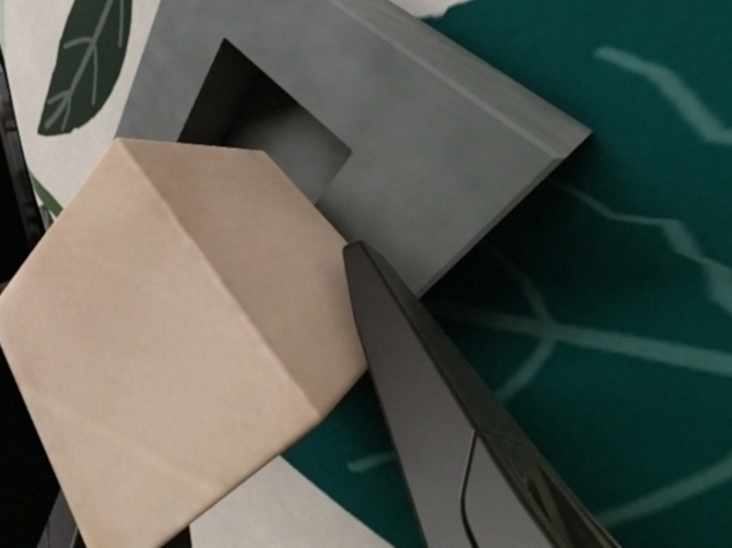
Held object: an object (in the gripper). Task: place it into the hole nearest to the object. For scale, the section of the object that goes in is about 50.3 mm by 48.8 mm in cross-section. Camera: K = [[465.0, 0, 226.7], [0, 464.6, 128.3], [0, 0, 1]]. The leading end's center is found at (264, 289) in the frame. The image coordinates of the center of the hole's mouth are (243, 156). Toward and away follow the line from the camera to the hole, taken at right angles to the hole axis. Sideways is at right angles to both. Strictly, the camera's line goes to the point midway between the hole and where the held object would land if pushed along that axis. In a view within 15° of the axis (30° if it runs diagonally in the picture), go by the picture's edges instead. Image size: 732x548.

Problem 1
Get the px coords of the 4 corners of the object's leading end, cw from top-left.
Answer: (262, 148), (414, 314), (267, 438), (158, 270)
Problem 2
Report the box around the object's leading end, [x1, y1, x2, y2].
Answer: [158, 148, 414, 438]
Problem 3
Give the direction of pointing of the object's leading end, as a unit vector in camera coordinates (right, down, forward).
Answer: [0.55, 0.08, 0.83]
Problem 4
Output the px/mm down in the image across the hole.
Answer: 3.4
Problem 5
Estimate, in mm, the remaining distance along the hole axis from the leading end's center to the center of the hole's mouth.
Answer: 15.4 mm
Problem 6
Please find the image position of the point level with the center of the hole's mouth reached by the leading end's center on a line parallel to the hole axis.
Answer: (301, 267)
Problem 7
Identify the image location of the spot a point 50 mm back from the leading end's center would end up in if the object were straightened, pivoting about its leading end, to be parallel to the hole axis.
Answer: (78, 400)
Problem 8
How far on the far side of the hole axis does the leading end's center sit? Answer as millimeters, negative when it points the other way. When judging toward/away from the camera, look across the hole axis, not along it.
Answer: -4.0
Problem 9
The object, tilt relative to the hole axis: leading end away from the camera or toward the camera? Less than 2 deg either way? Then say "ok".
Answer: away
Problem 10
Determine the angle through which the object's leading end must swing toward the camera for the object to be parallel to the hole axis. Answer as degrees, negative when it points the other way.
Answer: 15.4
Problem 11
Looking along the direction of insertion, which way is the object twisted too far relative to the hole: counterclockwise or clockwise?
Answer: clockwise
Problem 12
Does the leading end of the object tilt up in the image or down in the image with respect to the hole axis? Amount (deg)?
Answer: down, 6.4 deg
